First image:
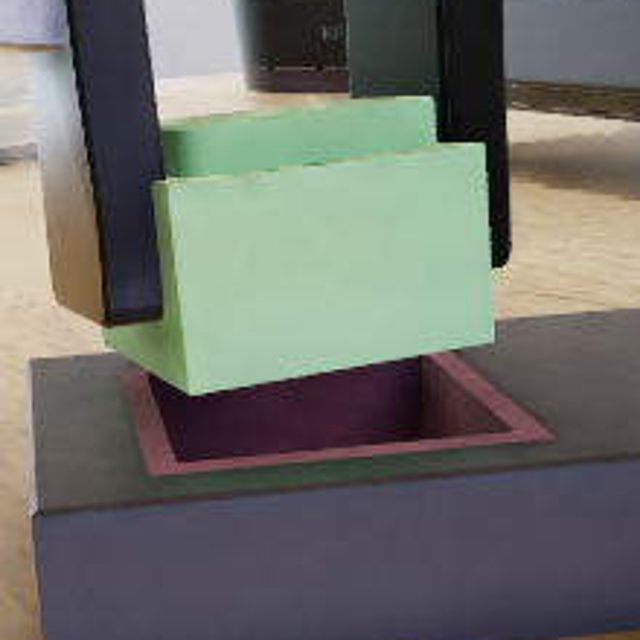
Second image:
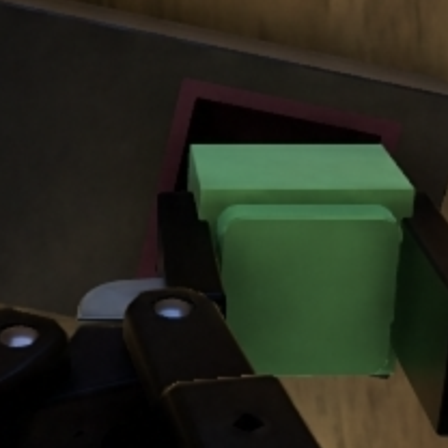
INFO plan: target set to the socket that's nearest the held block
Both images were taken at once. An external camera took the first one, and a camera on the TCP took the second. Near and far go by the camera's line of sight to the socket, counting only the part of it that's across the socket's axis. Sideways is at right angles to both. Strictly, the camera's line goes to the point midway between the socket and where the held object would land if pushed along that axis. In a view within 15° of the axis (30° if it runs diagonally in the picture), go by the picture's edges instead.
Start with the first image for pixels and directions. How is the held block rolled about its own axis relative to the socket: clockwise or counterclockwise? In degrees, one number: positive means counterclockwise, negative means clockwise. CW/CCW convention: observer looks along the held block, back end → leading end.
11
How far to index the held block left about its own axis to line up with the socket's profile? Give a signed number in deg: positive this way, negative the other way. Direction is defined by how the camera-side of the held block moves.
11
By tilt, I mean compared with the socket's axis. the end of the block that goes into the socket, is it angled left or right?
right
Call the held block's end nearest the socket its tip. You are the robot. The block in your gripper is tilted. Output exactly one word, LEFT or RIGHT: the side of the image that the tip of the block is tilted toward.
RIGHT
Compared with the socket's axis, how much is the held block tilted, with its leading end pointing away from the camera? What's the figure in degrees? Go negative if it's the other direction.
-3
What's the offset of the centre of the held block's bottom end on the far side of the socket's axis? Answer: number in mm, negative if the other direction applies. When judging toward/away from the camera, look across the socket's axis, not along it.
2
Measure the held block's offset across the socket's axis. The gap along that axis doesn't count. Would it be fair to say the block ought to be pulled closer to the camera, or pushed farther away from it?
pulled
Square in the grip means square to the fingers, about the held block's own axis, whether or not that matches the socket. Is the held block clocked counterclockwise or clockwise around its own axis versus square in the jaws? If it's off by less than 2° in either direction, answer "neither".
neither
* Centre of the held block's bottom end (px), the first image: (286, 344)
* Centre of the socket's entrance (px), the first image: (313, 399)
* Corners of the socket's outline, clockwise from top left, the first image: (145, 373), (421, 349), (516, 431), (176, 463)
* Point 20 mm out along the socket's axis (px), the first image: (307, 208)
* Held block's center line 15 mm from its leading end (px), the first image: (273, 200)
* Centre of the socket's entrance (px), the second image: (266, 205)
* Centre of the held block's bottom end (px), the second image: (280, 231)
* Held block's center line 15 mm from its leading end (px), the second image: (296, 271)
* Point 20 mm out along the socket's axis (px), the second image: (283, 247)
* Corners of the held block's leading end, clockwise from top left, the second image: (189, 143), (382, 143), (365, 314), (183, 315)
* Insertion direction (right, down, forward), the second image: [0.00, -0.27, 0.96]
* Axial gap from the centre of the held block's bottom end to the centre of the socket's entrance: 6 mm
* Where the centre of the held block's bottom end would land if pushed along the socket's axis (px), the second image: (275, 220)
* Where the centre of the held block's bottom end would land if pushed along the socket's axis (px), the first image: (287, 395)
